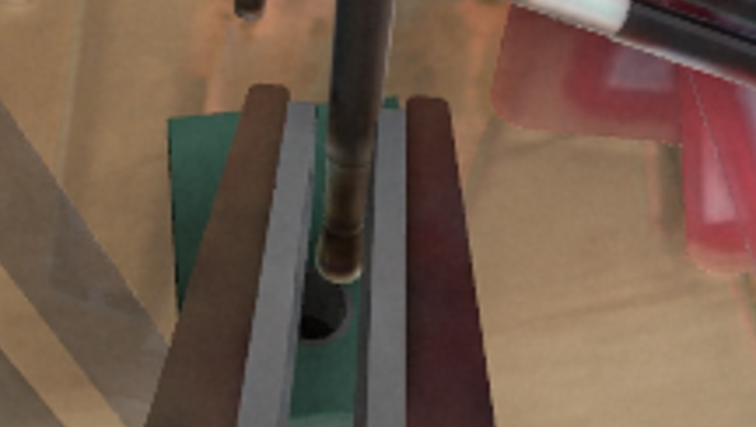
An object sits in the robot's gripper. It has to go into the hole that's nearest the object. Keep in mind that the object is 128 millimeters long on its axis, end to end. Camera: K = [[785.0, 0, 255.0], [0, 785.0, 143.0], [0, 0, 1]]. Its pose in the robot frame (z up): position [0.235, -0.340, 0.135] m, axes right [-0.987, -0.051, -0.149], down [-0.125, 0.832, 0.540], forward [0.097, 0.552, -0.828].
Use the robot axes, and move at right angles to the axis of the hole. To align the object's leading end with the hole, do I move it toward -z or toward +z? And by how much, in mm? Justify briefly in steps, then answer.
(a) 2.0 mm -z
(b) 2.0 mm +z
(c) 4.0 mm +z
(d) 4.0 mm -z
Move to the right ≈ -2.7 mm, along [-1.00, 0.02, 0.03]
Move away from the viewer ≈ -2.3 mm, along [-0.04, -0.42, -0.91]
z: -2.7 × 0.03 + -2.3 × -0.91 = 2.0 mm
Answer: b
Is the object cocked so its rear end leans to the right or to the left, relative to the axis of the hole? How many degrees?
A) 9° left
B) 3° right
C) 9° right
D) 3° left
D
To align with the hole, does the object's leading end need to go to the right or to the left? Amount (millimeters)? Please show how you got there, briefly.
Leading end at (339, 264), hole at (312, 305)
Gap along the axis ≈ 9.7 mm
Pushed straight in, it lands at (334, 293)
Its miss has a component of 19.9 px to the right
Scale that way ≈ 7.42 px/mm
Offset = 19.9 / 7.42 = 2.7 mm
Answer: 2.7 mm left
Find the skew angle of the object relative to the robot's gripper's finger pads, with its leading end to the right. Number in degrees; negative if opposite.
0
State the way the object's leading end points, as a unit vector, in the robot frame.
[-0.04, 0.99, -0.13]
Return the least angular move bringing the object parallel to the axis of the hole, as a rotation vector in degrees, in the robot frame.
[-17, -1, -2]
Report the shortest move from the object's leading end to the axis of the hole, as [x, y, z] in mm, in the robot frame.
[2.8, 0.9, 2.0]
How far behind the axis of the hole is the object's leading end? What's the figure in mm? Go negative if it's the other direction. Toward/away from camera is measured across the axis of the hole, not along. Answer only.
2.3
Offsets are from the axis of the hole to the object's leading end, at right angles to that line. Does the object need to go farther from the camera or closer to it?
Closer to the camera, by 2.3 mm.
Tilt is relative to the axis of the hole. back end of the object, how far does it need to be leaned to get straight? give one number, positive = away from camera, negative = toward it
-17°
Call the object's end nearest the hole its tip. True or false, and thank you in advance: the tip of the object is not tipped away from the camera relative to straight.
True
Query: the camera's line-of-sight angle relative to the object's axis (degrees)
41
